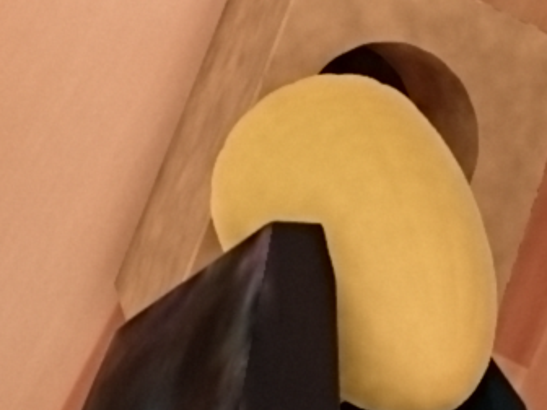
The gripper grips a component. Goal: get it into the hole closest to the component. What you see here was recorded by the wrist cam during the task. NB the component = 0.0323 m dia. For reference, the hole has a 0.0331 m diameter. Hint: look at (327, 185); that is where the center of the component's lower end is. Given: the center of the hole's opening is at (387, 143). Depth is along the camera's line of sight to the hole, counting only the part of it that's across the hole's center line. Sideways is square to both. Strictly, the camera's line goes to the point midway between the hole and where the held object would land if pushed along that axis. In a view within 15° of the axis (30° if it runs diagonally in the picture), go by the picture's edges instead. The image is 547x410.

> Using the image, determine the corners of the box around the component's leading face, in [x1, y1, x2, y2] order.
[210, 73, 439, 292]
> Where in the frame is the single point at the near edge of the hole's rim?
(296, 107)
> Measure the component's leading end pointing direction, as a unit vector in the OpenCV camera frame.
[-0.22, -0.21, 0.95]
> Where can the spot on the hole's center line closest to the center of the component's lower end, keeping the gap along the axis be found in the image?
(434, 158)
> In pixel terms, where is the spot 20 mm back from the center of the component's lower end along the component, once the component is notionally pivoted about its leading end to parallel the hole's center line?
(386, 215)
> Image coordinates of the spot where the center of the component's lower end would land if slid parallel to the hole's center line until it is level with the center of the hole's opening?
(292, 167)
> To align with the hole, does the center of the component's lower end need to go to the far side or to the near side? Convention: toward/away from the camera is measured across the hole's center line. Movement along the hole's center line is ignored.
far side
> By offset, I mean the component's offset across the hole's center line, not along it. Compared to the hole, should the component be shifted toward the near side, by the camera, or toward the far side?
Toward the far side, 14 mm.
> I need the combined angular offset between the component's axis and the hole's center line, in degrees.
15
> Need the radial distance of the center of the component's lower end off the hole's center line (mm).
16
